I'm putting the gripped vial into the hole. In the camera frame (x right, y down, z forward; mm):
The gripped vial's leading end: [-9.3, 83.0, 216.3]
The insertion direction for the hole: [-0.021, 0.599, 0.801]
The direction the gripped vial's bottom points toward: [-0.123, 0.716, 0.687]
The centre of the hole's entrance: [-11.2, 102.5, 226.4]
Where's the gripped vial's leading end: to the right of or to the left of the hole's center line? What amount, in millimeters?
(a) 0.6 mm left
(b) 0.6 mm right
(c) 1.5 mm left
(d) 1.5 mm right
d
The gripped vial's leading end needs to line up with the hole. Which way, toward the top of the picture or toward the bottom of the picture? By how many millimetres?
9.5 mm down
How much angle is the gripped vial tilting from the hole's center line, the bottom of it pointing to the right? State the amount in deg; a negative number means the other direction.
-6
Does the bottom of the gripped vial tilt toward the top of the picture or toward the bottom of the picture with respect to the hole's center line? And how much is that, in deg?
9 degrees down
